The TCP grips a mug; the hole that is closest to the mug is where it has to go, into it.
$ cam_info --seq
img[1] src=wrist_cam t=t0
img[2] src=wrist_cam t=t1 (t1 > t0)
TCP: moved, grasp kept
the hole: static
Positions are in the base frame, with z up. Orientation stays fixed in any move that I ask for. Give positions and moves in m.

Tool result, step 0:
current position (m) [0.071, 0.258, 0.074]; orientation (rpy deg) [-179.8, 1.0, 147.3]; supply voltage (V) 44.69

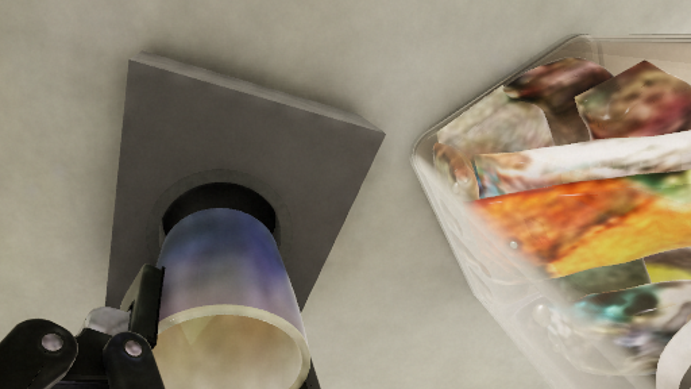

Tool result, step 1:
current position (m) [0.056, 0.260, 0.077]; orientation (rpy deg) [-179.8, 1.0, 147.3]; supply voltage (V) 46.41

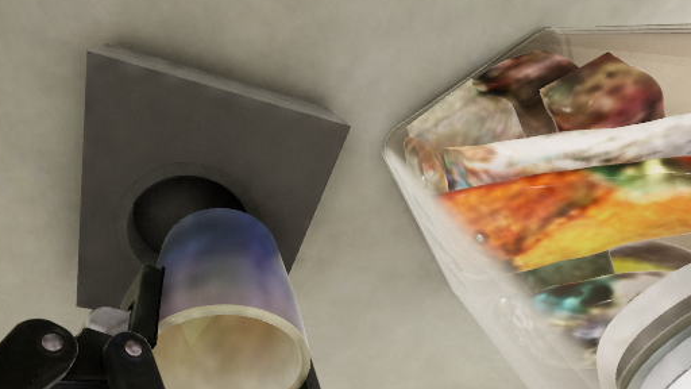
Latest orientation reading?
[-179.8, 1.0, 147.3]
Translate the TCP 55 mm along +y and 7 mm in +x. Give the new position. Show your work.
Now at [0.056, 0.260, 0.077]
Move by [0.007, 0.055, 0.000]
x: 0.056 + 0.007 = 0.063
y: 0.260 + 0.055 = 0.315
z: 0.077 + 0.000 = 0.077
=> [0.063, 0.315, 0.077]
